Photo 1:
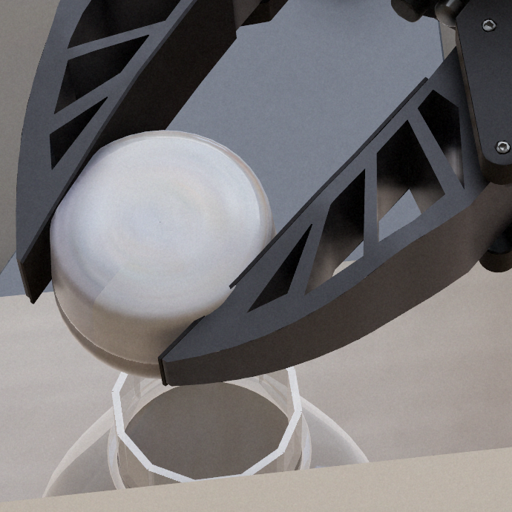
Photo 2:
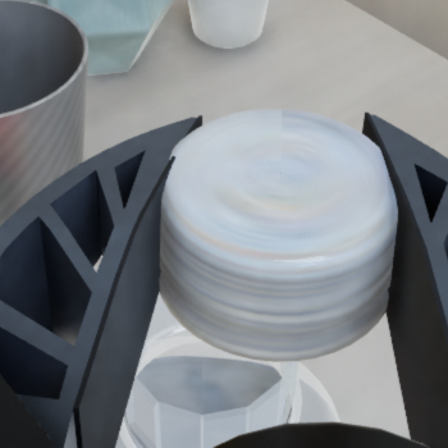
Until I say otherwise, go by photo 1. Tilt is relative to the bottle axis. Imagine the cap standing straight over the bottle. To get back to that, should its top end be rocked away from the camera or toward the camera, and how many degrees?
Away from the camera, 3.0 degrees.
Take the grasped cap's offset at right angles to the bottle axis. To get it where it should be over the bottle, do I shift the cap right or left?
right
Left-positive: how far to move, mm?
-6 mm
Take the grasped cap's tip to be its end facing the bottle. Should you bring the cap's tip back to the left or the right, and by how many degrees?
The left, 2.4°
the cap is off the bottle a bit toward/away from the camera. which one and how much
away, 11 mm
